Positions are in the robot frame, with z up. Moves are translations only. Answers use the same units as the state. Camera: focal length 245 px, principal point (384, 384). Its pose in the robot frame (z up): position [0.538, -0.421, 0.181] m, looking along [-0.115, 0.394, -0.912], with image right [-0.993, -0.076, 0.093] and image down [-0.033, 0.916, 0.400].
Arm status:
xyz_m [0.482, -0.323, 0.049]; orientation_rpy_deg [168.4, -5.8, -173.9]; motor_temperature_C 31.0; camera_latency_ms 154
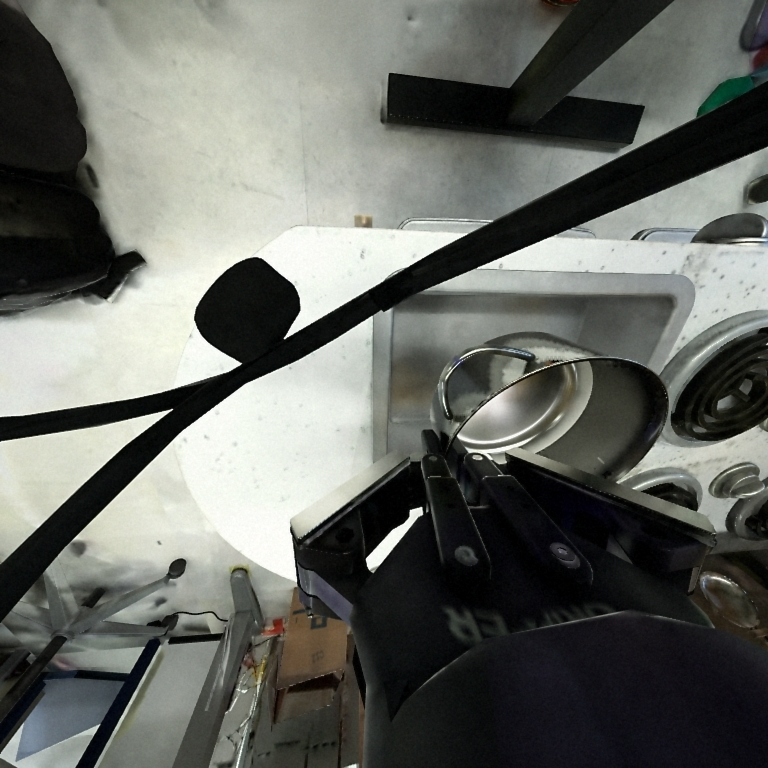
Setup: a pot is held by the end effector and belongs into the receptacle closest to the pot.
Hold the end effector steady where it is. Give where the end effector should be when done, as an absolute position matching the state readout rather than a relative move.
[0.482, -0.323, 0.049]
